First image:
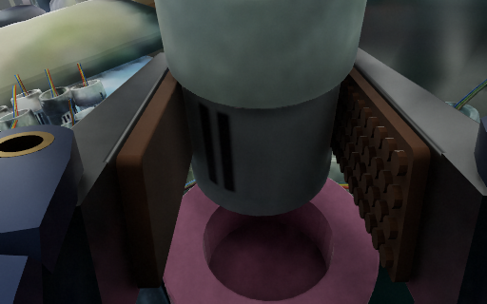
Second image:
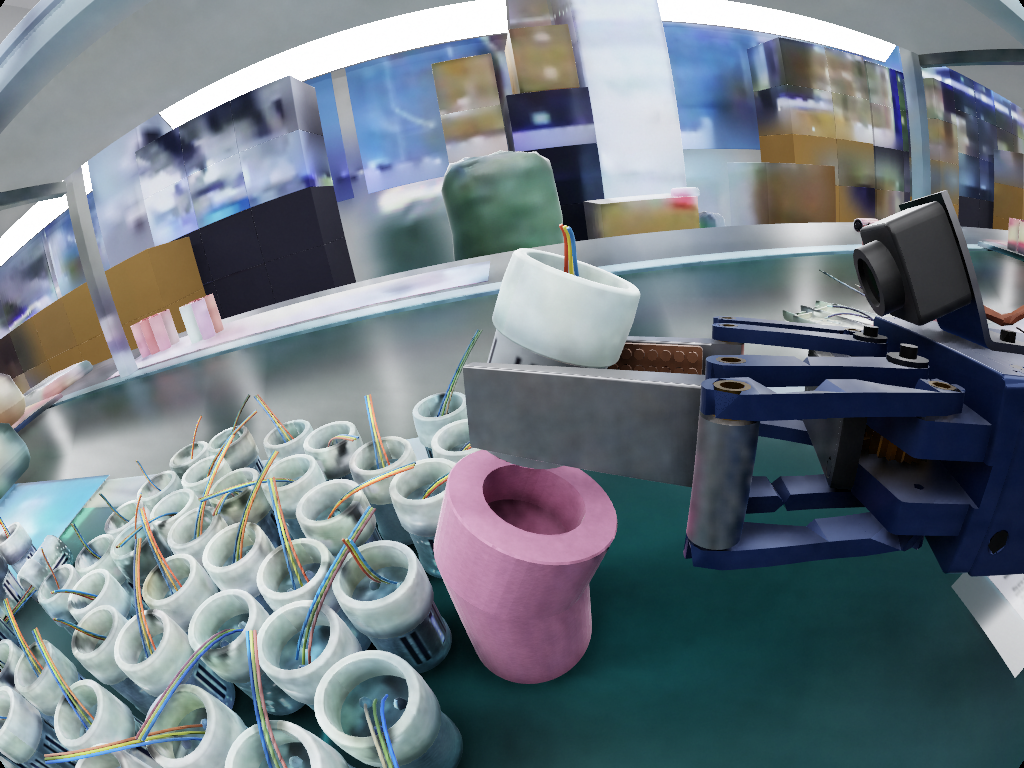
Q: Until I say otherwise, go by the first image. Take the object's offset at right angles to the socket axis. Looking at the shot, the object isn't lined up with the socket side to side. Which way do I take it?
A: Right
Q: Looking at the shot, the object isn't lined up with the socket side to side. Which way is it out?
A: Left
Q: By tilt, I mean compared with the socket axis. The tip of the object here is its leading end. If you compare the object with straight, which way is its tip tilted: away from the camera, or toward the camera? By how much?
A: Away from the camera, 2 degrees
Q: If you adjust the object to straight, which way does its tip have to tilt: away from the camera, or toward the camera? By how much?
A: Toward the camera, 2 degrees
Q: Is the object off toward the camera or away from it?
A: away
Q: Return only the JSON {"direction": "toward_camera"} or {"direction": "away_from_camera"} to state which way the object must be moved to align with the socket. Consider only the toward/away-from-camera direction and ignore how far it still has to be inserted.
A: {"direction": "toward_camera"}
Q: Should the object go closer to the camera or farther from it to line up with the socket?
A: Closer
